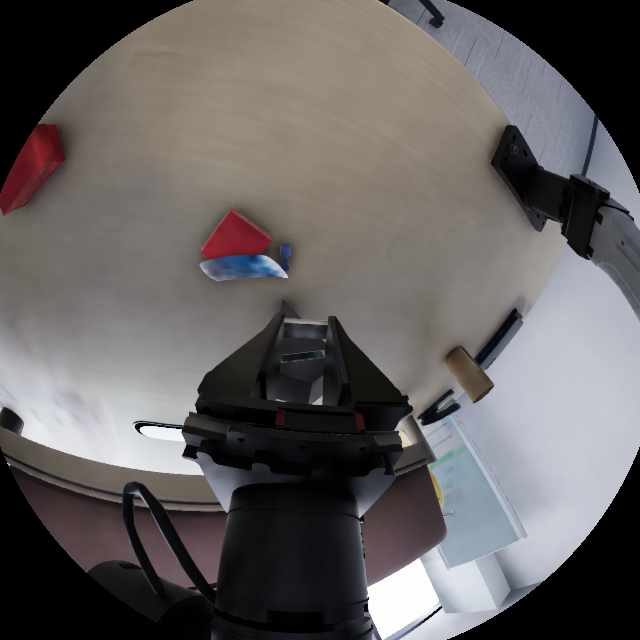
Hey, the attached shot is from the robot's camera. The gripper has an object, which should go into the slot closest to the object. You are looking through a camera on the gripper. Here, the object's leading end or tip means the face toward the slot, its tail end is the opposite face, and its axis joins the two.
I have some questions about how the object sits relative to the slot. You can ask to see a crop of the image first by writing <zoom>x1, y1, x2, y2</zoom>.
<zoom>260, 290, 360, 390</zoom>
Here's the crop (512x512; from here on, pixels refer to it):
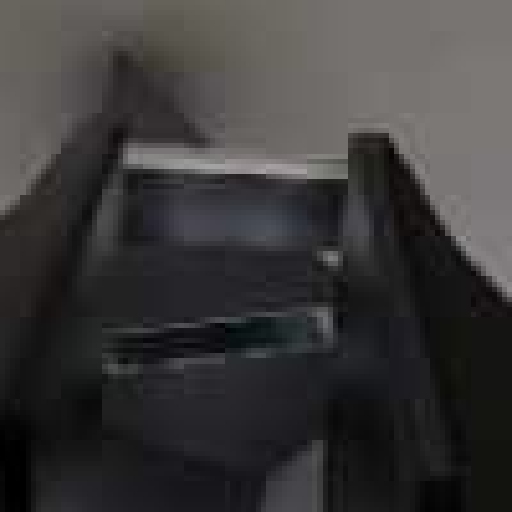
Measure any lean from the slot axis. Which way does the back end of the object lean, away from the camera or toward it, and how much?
Away from the camera, 7 degrees.
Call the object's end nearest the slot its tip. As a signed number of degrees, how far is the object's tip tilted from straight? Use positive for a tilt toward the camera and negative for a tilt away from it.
+7°
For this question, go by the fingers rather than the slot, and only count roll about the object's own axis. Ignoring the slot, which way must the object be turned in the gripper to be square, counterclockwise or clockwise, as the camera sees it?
It must be turned clockwise in the gripper.
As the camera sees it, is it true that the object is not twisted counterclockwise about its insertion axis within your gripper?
No
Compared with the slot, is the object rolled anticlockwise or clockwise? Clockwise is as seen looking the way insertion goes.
clockwise
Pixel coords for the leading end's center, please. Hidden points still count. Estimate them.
(233, 233)
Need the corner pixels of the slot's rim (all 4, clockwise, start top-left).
(106, 335), (314, 310), (329, 344), (116, 371)
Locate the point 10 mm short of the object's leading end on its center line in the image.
(242, 169)
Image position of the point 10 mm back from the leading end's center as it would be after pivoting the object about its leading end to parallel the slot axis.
(242, 174)
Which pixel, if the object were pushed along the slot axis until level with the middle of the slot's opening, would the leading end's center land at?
(219, 340)
